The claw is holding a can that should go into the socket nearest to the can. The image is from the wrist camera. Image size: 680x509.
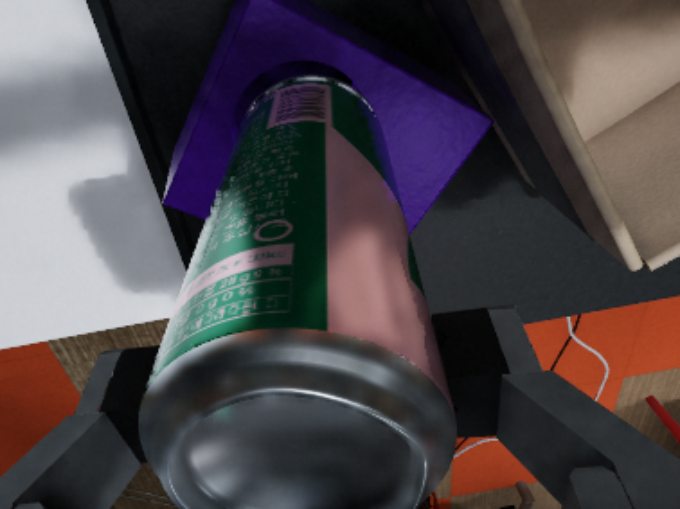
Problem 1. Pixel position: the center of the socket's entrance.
[300, 131]
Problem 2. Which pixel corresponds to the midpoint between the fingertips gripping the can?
[302, 344]
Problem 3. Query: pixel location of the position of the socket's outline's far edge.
[317, 190]
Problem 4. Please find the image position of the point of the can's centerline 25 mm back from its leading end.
[308, 177]
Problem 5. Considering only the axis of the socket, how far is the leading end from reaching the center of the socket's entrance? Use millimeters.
23.6 mm
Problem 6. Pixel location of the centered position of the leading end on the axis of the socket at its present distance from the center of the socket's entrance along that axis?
[307, 156]
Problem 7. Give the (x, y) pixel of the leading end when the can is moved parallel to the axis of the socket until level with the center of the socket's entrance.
[303, 123]
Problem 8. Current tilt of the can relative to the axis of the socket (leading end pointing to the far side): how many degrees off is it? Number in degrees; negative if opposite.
+3
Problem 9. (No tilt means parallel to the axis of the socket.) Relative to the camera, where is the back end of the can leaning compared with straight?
Toward the camera
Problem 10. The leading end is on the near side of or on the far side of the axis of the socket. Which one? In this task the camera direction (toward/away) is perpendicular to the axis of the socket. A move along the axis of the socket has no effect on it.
Near side
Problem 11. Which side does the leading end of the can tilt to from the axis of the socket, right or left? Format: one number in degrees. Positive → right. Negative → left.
+7
